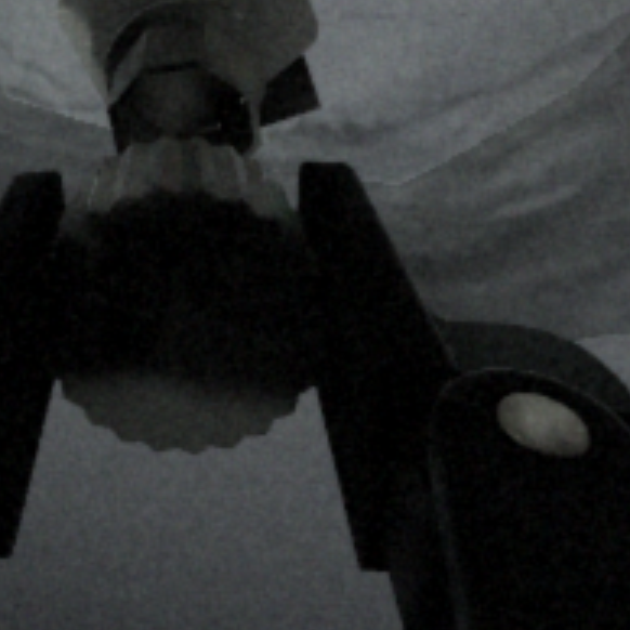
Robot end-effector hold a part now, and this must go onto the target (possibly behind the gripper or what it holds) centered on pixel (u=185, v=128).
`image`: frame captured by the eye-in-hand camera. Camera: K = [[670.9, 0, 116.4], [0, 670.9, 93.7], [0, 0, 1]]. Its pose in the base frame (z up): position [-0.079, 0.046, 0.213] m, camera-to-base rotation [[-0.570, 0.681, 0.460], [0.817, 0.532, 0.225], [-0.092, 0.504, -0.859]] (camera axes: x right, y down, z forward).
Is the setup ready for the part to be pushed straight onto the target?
No. Tilt the part's tail end 18° away from the camera, pivoting on its leading end. Then slide it straight on.
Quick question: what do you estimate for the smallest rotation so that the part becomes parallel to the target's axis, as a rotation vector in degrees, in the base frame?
[-11, 15, 0]
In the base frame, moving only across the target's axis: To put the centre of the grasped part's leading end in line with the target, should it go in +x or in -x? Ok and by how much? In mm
0.2 mm -x
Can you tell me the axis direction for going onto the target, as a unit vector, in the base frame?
[0.00, 0.00, -1.00]
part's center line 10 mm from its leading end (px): [179, 288]
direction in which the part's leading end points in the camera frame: [0.09, -0.21, 0.97]
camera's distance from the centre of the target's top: 11.8 cm
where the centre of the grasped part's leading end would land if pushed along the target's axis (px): [181, 127]
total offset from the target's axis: 0.7 mm
